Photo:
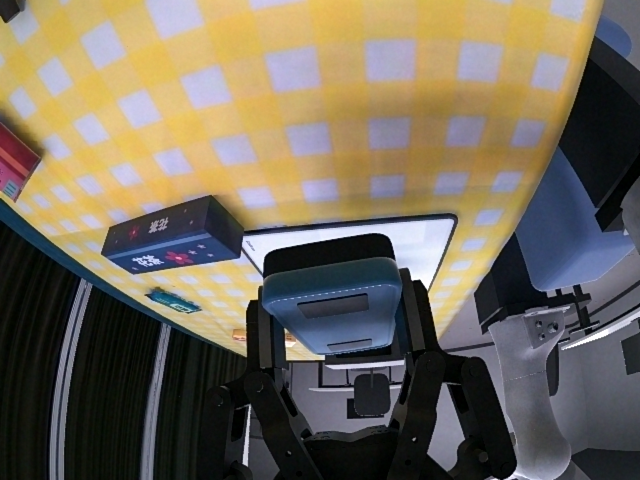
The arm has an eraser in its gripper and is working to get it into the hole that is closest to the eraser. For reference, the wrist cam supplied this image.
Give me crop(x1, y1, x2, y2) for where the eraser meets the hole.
crop(250, 230, 430, 410)
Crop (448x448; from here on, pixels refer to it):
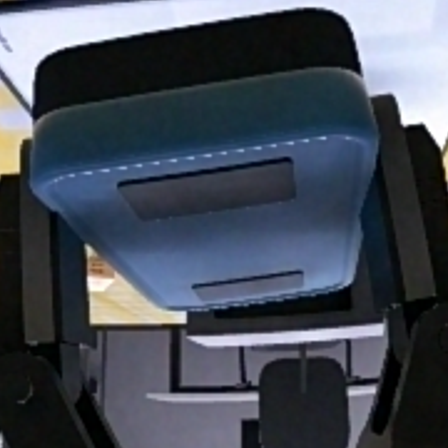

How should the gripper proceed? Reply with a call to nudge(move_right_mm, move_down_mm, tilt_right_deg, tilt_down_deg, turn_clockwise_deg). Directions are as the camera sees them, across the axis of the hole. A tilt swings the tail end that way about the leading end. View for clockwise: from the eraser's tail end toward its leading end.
nudge(-2.2, -9.5, -5, 2, 5)

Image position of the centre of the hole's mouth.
[281, 288]

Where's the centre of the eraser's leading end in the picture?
[251, 267]

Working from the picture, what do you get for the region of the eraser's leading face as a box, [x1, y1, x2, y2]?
[172, 219, 334, 313]

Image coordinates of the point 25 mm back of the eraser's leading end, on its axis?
[243, 243]

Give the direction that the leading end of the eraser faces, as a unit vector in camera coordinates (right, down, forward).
[0.18, 0.54, 0.82]

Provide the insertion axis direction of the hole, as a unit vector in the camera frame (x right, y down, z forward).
[0.27, 0.51, 0.82]

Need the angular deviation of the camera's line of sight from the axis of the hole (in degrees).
13

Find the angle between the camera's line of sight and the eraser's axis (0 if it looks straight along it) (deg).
15

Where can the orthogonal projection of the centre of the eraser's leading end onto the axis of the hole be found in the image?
[243, 236]

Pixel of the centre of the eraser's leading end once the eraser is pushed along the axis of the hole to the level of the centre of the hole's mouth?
[288, 310]

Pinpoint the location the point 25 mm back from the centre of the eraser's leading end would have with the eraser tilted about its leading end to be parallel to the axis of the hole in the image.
[235, 247]
